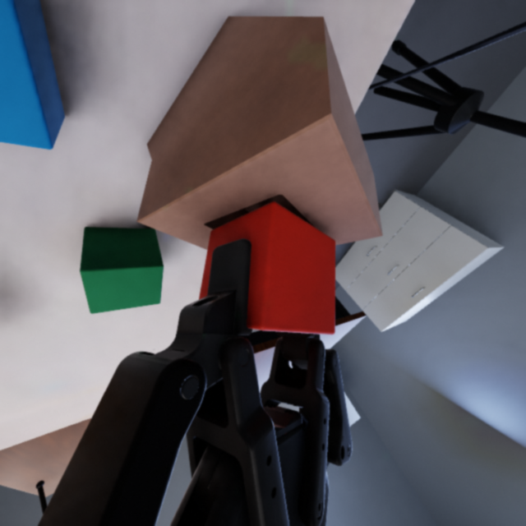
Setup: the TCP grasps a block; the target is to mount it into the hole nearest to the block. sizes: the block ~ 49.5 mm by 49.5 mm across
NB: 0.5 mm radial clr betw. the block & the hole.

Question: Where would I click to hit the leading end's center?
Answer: x=272, y=234

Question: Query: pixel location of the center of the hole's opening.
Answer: x=266, y=231

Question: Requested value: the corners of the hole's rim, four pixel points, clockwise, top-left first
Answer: x=202, y=224, x=281, y=193, x=325, y=237, x=258, y=252

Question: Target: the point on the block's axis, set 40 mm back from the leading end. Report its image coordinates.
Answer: x=265, y=308

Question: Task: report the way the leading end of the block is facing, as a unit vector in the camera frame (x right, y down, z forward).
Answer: [0.10, -0.96, 0.27]

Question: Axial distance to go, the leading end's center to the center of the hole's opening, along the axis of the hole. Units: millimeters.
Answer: 3.9 mm

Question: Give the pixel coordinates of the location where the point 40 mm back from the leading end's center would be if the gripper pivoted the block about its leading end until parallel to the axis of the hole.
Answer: x=270, y=308

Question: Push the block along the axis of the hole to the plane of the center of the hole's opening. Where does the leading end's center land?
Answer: x=272, y=228

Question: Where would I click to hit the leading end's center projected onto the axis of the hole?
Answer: x=266, y=237

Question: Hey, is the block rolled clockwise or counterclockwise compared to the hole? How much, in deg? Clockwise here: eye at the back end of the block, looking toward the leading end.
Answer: counterclockwise, 10.2°

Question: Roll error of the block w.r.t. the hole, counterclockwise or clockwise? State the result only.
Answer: counterclockwise

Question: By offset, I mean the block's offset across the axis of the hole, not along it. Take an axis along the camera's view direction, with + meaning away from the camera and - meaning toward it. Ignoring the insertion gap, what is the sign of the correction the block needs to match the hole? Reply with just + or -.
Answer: +

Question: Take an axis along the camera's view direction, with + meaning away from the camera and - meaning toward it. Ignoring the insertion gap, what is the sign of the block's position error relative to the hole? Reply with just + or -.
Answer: -

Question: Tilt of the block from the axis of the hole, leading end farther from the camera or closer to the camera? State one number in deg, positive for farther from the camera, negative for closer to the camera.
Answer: -2.1

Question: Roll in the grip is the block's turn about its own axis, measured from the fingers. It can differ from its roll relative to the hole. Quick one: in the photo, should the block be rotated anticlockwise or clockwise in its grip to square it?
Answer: It should be rotated clockwise in its grip.
